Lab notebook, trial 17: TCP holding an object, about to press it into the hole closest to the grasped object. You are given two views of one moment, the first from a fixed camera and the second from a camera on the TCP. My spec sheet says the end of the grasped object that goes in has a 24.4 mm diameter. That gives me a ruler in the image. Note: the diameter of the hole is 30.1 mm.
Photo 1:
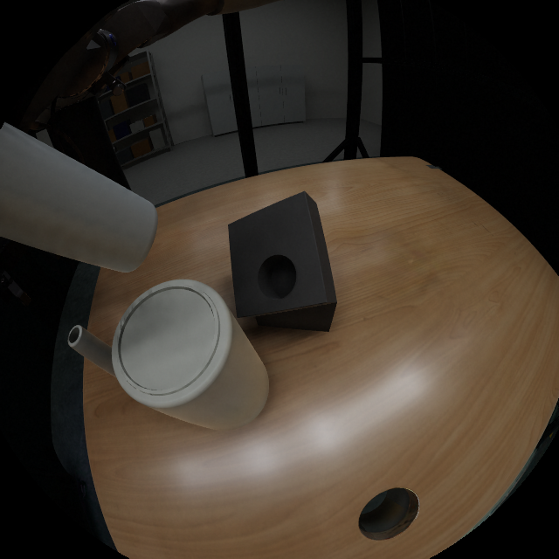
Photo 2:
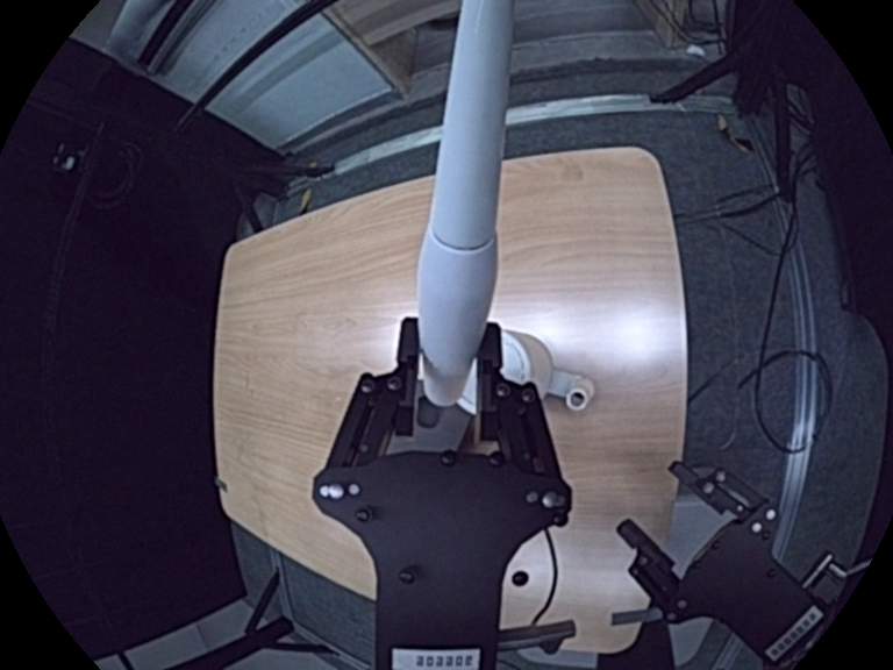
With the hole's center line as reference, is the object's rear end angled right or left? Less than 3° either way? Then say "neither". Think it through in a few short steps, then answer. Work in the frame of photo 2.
Leading end at (444, 387)
50 mm back along its center line: (447, 361)
If it were straight, that would be at (467, 364)
The difference has a component of 19.3 px left
At about 2.04 px/mm, that's 19.3 / 2.04 = 9.5 mm
Its rear end leans asin(9.5 / 50) = 11° that way, so its leading end points right
So: Left

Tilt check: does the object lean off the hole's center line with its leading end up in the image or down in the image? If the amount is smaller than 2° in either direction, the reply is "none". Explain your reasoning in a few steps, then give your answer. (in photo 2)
Leading end at (444, 387)
50 mm back along its center line: (447, 361)
If it were straight, that would be at (467, 364)
The difference has a component of 2.6 px up in the image
At about 2.01 px/mm, that's 2.6 / 2.01 = 1.3 mm
Its rear end leans asin(1.3 / 50) = 1° that way, so its leading end points down in the image
So: none

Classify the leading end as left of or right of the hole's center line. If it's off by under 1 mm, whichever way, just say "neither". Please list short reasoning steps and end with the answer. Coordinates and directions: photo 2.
Leading end at (444, 387), hole at (427, 411)
Gap along the axis ≈ 97.2 mm
Pushed straight in, it lands at (420, 410)
Its miss has a component of 6.9 px left
Scale that way ≈ 1.1 px/mm
Offset = 6.9 / 1.1 = 6.3 mm
So: Left
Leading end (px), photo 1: (137, 237)
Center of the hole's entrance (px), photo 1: (276, 276)
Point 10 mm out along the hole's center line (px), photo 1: (267, 275)
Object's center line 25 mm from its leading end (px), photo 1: (71, 210)
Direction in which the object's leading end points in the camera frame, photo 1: [0.35, 0.18, 0.92]
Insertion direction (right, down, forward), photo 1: [0.50, 0.09, 0.86]
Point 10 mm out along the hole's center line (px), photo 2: (429, 410)
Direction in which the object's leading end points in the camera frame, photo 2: [-0.03, 0.40, 0.92]
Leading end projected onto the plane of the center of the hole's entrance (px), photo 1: (283, 271)

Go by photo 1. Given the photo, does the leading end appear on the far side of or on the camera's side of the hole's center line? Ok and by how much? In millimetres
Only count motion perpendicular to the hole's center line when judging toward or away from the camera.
Camera's side, 4.6 mm

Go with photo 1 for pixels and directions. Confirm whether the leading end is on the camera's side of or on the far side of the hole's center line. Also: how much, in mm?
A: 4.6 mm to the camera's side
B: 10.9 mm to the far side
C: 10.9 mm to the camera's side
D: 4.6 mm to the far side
A
